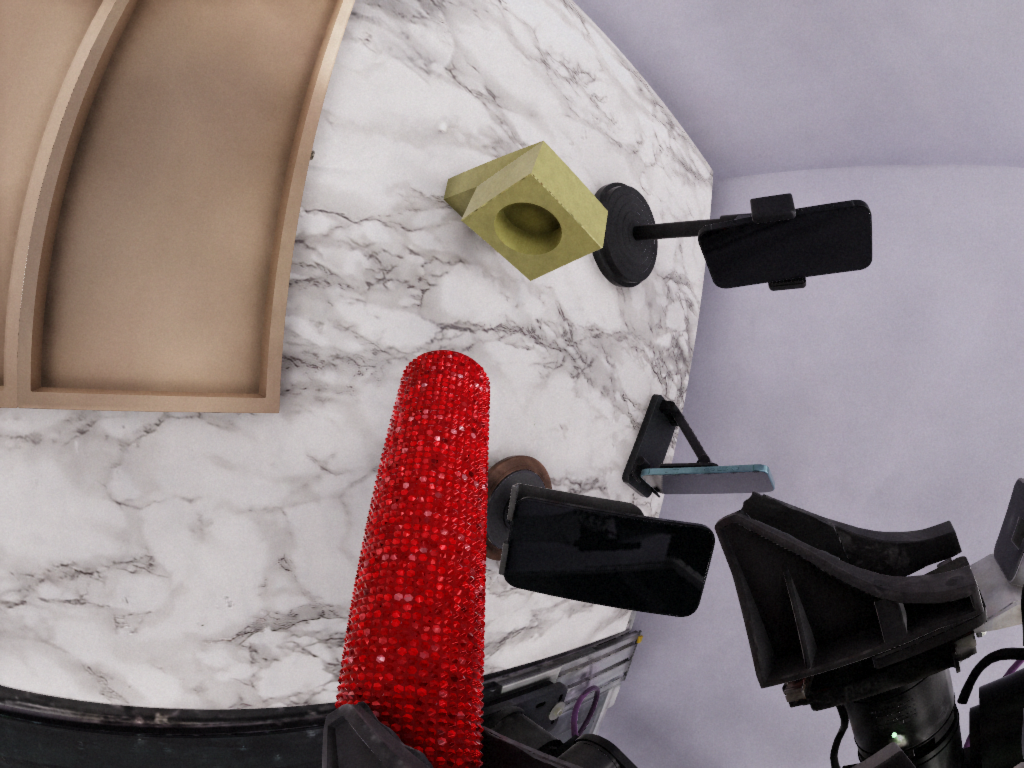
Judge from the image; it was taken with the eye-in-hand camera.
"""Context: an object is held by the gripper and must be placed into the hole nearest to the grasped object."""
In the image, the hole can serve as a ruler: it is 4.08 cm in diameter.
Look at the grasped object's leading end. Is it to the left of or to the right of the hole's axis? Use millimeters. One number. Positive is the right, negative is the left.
-14
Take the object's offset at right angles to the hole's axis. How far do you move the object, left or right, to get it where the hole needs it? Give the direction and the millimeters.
14 mm right
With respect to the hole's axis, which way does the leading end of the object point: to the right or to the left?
Left
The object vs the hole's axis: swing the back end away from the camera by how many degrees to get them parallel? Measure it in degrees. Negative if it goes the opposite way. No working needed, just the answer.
22
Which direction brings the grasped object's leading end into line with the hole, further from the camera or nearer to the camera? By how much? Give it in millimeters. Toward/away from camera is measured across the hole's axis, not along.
Further, 3 mm
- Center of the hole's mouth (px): (527, 229)
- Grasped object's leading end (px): (446, 382)
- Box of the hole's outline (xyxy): [494, 202, 561, 254]
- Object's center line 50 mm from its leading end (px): (433, 472)
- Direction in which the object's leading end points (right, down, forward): [-0.01, -0.66, 0.75]
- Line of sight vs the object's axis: 42°
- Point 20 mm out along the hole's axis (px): (520, 252)
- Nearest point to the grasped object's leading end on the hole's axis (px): (475, 394)
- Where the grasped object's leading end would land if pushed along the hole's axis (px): (505, 218)
